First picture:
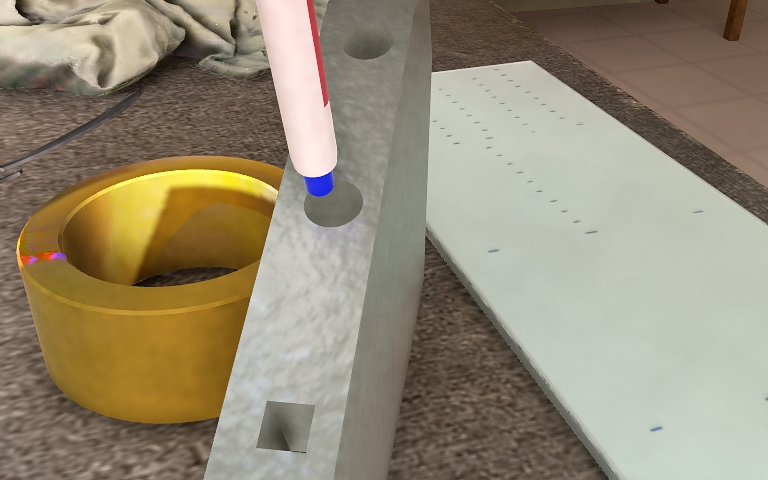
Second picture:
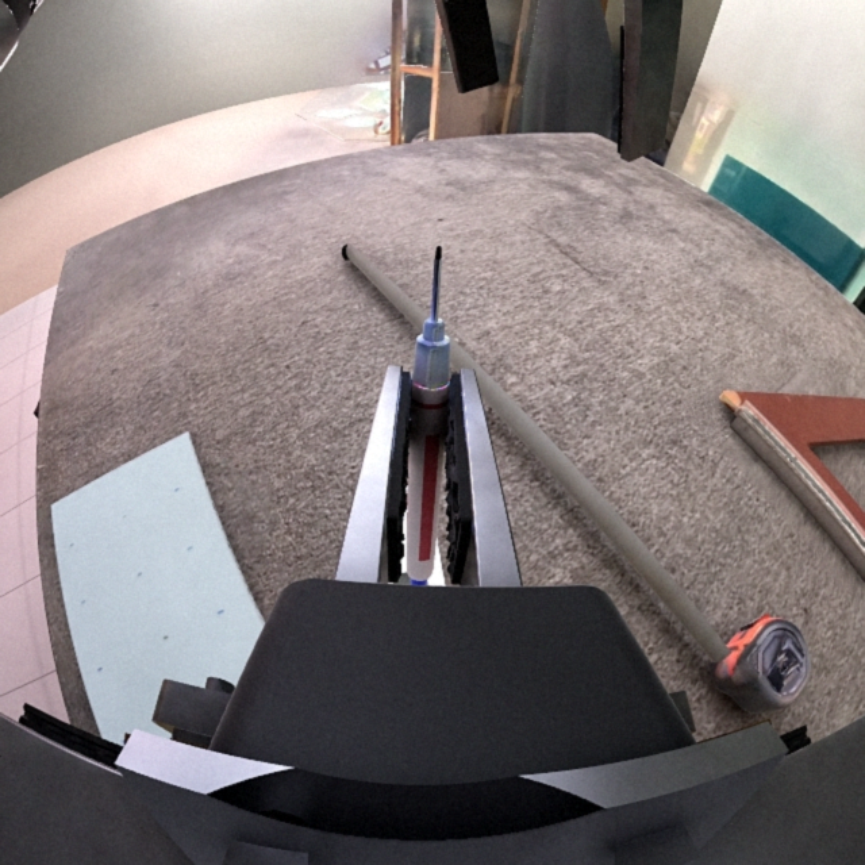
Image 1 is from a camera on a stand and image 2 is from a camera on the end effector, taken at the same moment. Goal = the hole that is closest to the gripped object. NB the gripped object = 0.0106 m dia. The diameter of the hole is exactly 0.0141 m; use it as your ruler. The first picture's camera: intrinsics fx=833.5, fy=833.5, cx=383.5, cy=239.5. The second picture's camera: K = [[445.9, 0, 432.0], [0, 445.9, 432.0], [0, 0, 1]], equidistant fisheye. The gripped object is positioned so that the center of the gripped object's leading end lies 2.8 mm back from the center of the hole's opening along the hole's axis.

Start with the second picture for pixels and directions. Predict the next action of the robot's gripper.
Tilt the gripped object's rear end 5° away from the camera, pivoting on its leading end. Move the gripped object 3.3 mm left and 1.8 mm away from the camera. Then push it straight in.
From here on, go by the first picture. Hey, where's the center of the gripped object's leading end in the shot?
(320, 188)
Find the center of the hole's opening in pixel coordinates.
(333, 203)
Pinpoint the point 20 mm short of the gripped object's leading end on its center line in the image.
(308, 123)
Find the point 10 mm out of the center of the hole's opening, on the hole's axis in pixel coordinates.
(327, 176)
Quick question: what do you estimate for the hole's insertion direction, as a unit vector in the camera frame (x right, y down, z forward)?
[0.09, 0.58, 0.81]
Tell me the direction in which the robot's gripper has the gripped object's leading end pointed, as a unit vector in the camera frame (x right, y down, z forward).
[0.08, 0.65, 0.76]
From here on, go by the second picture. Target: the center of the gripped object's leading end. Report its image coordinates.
(419, 583)
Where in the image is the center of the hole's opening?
(410, 584)
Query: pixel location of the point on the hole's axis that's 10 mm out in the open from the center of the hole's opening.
(411, 567)
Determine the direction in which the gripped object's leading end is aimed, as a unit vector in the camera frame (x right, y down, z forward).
[-0.05, 0.81, 0.58]
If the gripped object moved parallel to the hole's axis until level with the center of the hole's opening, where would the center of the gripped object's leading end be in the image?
(418, 587)
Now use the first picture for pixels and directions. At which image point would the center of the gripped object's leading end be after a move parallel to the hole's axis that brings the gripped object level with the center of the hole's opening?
(322, 195)
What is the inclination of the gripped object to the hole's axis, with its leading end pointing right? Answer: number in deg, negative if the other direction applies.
-2
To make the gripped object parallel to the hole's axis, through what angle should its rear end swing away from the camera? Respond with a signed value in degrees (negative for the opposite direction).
-5
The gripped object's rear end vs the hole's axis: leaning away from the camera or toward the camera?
Away
